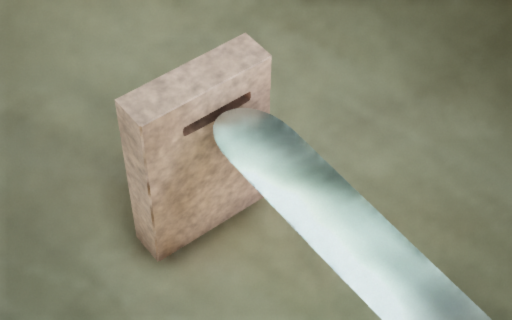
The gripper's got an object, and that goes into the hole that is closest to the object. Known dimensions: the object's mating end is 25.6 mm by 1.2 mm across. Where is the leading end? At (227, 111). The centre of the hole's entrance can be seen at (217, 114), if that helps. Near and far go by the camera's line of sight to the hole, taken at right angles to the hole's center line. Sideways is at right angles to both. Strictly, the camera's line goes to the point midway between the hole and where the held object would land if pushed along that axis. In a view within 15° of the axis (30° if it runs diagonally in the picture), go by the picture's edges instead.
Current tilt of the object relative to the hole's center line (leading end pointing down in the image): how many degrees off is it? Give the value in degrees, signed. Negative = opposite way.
-1
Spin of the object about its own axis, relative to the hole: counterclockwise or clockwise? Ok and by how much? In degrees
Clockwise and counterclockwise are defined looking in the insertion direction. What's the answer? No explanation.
10° clockwise
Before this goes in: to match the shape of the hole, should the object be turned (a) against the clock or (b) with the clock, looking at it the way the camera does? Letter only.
a
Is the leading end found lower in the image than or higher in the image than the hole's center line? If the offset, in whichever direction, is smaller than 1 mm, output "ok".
Higher
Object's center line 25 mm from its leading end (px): (271, 155)
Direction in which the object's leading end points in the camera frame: [-0.60, -0.61, 0.51]
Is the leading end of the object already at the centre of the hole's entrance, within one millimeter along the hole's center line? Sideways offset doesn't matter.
No
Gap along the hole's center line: 0.0029 m
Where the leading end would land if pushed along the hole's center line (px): (222, 106)
